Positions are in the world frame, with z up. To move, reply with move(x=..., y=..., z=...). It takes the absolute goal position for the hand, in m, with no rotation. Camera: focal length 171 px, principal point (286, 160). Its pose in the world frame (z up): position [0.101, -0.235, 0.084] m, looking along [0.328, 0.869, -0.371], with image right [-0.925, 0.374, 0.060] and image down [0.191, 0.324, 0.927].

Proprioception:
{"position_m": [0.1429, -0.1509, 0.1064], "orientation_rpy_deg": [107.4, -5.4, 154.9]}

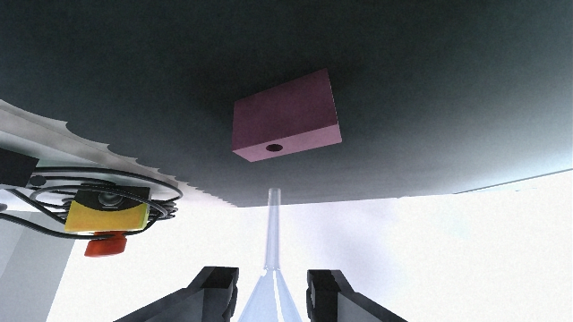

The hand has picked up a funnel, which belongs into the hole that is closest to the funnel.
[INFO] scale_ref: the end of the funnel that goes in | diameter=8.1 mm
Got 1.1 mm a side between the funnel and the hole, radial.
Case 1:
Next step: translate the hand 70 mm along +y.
move(x=0.1429, y=-0.0809, z=0.1064)
